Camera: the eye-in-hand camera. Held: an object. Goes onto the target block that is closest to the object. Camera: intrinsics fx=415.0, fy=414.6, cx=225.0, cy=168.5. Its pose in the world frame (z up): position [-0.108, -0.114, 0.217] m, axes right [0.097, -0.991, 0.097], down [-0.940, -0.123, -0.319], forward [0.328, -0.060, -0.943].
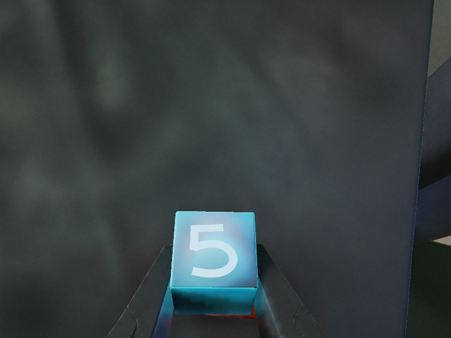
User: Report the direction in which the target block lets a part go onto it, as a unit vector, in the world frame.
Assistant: [0.00, 0.00, -1.00]
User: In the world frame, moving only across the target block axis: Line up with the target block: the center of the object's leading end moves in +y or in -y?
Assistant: -y
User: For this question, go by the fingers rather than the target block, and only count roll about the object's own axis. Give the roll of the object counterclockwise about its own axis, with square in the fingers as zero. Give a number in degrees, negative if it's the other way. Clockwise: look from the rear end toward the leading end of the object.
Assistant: -2
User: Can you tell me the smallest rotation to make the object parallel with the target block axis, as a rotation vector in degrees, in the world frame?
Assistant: [4, -17, 0]
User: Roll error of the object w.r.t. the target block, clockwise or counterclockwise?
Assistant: Counterclockwise
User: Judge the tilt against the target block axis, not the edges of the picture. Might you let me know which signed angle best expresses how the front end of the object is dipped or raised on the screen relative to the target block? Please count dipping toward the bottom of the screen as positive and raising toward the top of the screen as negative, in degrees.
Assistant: +17°
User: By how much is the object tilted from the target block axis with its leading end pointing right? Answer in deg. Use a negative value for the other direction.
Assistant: 3
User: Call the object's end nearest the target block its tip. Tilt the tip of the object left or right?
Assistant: Left
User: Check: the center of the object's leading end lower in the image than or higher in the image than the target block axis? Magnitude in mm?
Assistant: 0 mm
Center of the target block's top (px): (226,280)
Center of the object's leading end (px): (213,278)
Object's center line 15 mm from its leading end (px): (213,264)
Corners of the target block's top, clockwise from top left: (195,242), (262,249), (257,320), (187,313)
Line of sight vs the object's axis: 21°
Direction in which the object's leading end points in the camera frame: [-0.05, 0.59, 0.81]
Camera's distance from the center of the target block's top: 18.7 cm
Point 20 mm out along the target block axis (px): (231,277)
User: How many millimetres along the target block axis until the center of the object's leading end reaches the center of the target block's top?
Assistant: Can't tell exactly from nearly end-on: about 0 to 17 mm. A look from the side would help.
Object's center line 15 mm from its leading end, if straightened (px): (215,275)
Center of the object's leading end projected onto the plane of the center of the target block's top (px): (211,280)
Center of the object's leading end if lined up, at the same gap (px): (228,279)
